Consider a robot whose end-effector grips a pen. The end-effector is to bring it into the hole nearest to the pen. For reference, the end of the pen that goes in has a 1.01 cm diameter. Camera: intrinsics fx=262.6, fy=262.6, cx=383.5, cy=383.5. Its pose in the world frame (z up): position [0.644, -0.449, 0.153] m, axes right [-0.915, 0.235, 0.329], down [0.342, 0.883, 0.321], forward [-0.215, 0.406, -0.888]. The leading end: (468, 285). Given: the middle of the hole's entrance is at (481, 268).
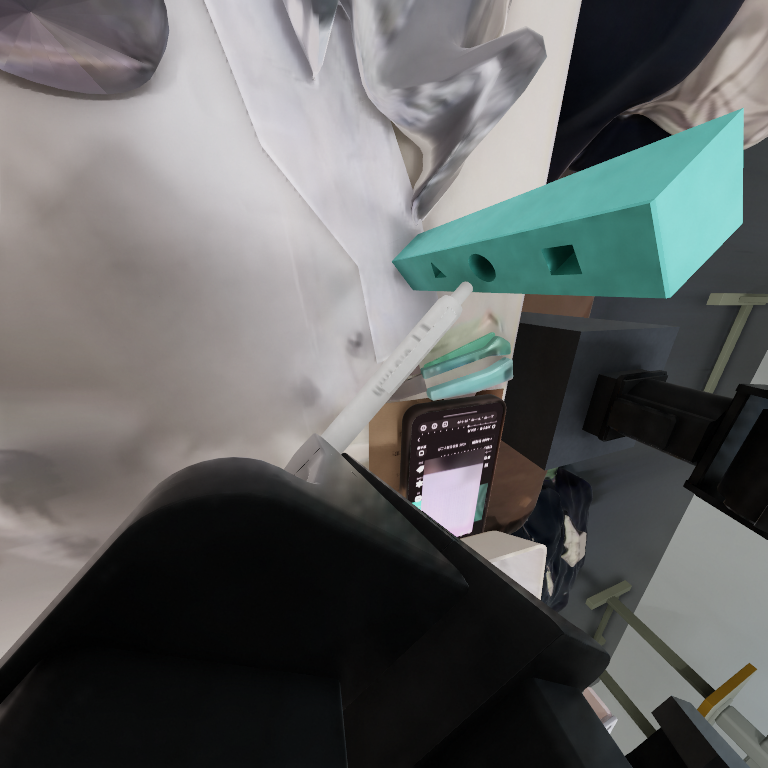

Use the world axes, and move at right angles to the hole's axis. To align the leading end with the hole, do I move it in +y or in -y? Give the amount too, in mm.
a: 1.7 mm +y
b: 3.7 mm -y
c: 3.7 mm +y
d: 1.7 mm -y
b

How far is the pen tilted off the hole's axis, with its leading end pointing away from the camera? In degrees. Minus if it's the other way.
1

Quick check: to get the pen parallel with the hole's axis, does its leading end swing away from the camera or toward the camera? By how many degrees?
1 degree toward

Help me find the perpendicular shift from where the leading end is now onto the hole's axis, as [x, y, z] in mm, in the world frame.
[2.0, -3.7, 6.9]

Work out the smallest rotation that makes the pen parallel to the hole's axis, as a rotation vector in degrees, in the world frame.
[-1, 2, -3]

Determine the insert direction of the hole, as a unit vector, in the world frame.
[-0.88, -0.47, 0.00]

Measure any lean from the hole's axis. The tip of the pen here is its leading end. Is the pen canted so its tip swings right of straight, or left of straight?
Left

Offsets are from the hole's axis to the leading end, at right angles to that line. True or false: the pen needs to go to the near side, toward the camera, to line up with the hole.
True

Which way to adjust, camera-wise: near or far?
Near.

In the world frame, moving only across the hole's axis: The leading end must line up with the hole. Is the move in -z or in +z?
+z
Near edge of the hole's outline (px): (488, 260)
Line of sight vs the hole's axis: 60 degrees
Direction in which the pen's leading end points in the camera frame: [0.65, -0.76, 0.01]
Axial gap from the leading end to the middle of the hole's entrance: 3.4 mm
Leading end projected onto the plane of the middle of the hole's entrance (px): (474, 279)
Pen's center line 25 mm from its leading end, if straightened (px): (421, 333)
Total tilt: 3 degrees
